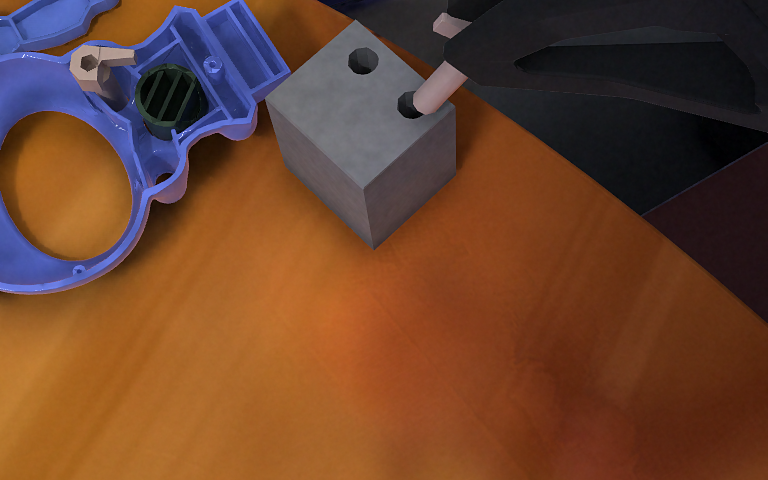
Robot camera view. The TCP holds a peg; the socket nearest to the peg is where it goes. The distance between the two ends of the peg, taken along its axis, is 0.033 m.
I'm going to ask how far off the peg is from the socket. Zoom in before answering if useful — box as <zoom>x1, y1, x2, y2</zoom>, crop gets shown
<zoom>360, 30, 480, 150</zoom>
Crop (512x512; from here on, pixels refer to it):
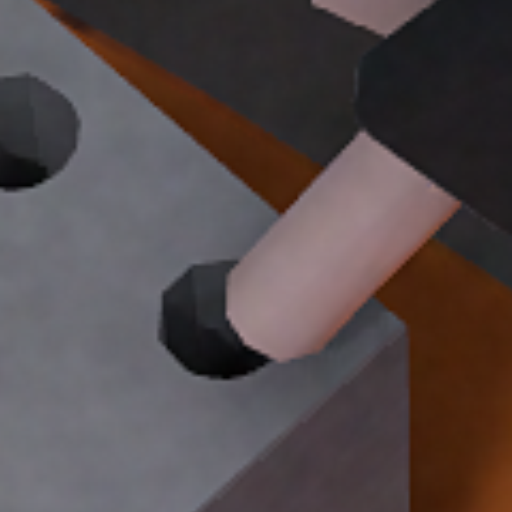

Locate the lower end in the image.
(278, 306)

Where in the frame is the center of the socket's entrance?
(223, 318)

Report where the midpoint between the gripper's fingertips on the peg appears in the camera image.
(432, 54)

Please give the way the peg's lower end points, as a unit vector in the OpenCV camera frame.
[-0.35, 0.30, 0.89]

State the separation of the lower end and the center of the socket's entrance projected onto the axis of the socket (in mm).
3.1

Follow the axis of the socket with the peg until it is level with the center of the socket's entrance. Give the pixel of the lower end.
(280, 333)

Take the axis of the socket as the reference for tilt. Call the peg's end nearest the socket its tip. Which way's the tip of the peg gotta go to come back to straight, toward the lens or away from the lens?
Toward

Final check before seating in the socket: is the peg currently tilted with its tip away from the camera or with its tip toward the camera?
It is tilted with its tip 4° away from the camera.

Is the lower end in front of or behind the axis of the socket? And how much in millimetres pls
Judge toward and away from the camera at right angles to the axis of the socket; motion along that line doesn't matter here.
1.2 mm in front

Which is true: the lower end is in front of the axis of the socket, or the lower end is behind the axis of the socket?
In front

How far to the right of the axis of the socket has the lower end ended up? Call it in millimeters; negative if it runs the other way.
3.1

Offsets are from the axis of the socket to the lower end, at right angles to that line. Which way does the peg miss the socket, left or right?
right

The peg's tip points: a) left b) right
a
